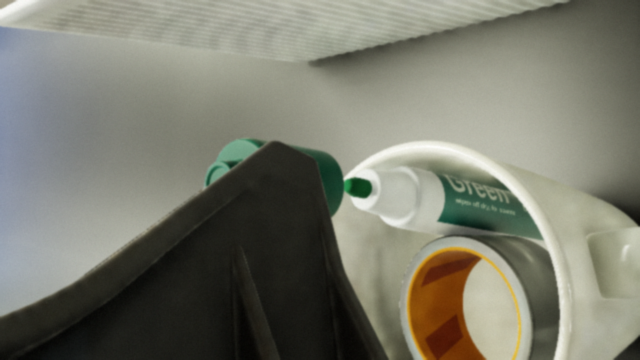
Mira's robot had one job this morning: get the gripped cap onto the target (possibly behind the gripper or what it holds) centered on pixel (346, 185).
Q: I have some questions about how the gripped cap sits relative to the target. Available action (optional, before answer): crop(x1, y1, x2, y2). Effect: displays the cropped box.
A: crop(280, 110, 420, 250)
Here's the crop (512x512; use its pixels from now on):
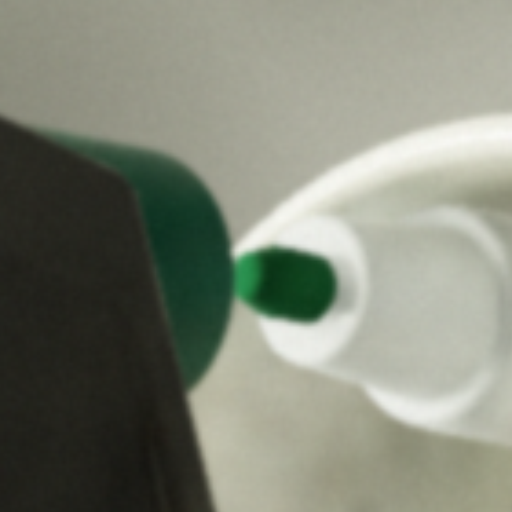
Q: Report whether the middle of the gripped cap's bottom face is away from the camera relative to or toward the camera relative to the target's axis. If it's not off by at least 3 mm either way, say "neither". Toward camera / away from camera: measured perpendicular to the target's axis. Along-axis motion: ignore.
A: Toward
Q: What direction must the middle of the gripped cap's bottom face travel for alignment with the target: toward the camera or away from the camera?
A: Away
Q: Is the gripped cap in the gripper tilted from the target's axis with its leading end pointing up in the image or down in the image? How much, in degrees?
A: Up, 1 deg
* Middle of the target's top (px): (244, 277)
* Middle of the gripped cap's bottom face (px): (136, 282)
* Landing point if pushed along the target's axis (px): (312, 293)
